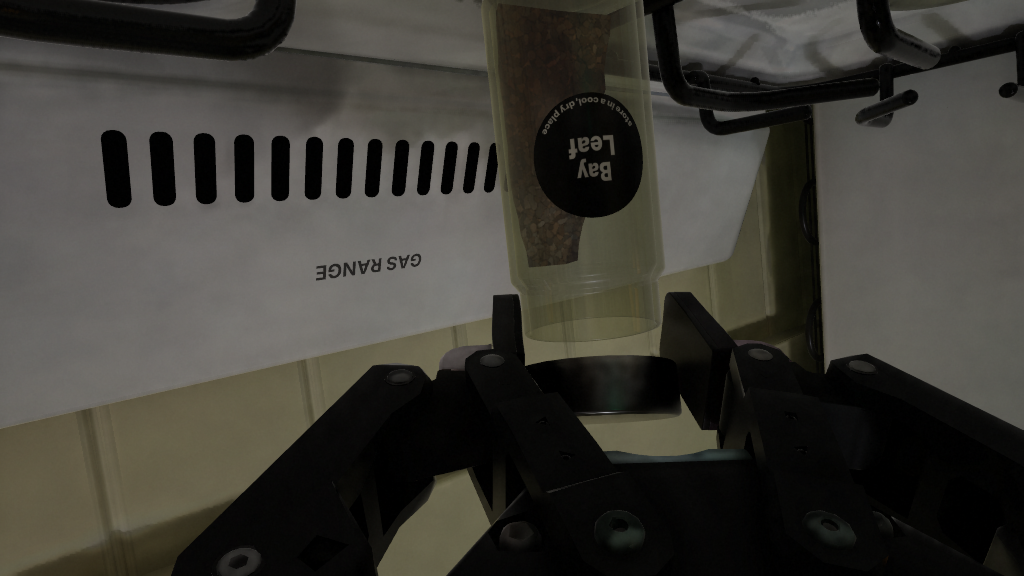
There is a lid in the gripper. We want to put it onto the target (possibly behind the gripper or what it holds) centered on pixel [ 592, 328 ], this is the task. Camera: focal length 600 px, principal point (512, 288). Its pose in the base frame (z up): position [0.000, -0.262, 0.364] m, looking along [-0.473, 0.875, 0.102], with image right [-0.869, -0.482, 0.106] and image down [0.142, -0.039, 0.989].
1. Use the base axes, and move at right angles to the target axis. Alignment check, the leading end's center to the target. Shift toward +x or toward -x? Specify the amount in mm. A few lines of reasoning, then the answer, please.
Move to the right ≈ 0.4 mm, along [-0.81, -0.58, 0.00]
Move further from the camera ≈ 4.4 mm, along [-0.58, 0.81, 0.00]
x: 0.4 × -0.81 + 4.4 × -0.58 = -2.9 mm
So: -x, 2.9 mm
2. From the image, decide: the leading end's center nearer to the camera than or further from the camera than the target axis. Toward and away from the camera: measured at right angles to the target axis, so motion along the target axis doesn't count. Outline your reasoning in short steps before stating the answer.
Leading end at (594, 367), target at (592, 328)
Gap along the axis ≈ 10.1 mm
Pushed straight on, it lands at (590, 331)
Its miss has a component of 3.0 px nearer to the camera
Scale that way ≈ 0.67 px/mm
Offset = 3.0 / 0.67 = 4.5 mm
So: nearer
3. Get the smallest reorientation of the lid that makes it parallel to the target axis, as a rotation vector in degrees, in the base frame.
[-17, -14, 0]
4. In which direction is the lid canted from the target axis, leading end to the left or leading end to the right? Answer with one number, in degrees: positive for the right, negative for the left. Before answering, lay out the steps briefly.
Leading end at (594, 367)
10 mm back along its center line: (597, 404)
If it were straight, that would be at (597, 403)
The difference has a component of 0.6 px to the left
At about 3.7 px/mm, that's 0.6 / 3.7 = 0.2 mm
Its rear end leans asin(0.2 / 10) = 1° that way, so its leading end points to the right
So: 1
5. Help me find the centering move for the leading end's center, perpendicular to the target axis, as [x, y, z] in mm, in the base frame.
[-2.9, 3.3, 0.0]
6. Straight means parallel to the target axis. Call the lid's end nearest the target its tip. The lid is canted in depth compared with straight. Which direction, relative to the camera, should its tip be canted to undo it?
Toward the camera
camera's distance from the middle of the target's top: 16.9 cm
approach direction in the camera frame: [-0.11, -0.99, -0.10]
